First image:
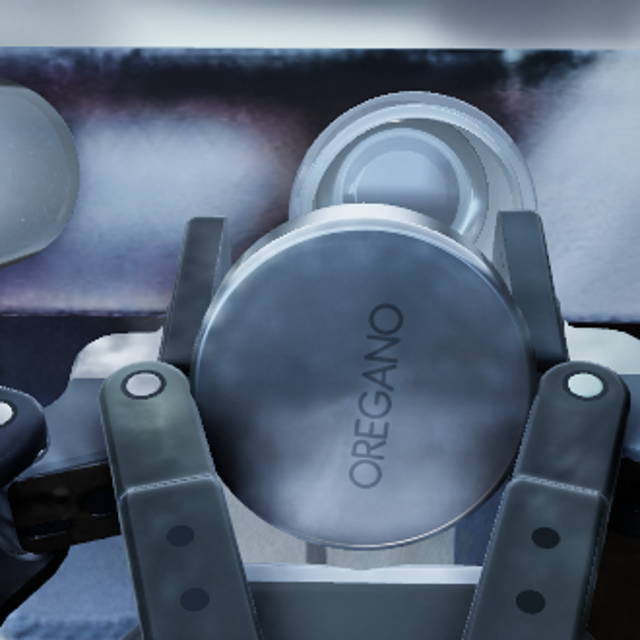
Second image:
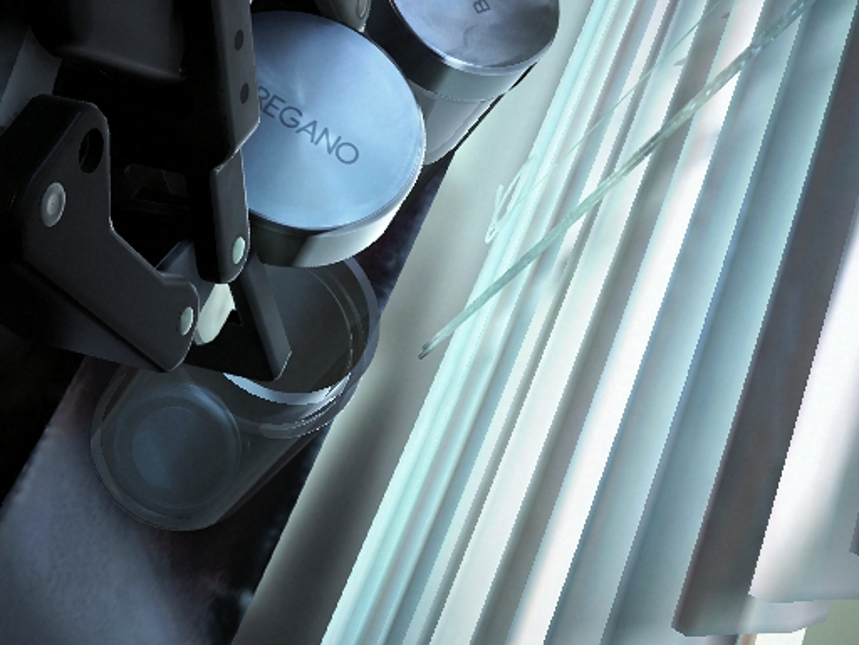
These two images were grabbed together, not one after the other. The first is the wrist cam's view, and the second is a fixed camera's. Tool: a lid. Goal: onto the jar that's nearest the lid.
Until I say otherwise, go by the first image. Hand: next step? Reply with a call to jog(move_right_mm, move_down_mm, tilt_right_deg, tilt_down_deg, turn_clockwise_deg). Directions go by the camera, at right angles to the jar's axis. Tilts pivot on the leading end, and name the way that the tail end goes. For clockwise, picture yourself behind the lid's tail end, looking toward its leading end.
jog(8.4, -16.3, 0, -5, 0)
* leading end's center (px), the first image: (362, 363)
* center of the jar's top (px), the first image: (415, 225)
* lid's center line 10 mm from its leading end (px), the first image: (362, 384)
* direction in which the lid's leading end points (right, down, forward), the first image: [0.03, -0.28, 0.96]
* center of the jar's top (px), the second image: (287, 310)
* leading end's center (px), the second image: (283, 155)
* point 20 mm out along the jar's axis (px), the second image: (320, 269)
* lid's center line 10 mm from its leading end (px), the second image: (296, 126)
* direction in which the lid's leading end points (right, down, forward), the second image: [-0.30, 0.41, 0.86]
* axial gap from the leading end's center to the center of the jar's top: 0.0339 m
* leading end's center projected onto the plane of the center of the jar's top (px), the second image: (230, 235)
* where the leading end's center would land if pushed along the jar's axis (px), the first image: (362, 325)
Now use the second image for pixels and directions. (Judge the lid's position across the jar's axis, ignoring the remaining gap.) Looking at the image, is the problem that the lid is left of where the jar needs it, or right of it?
It's left of it.
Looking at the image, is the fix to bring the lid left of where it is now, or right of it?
The fix is to bring it right.
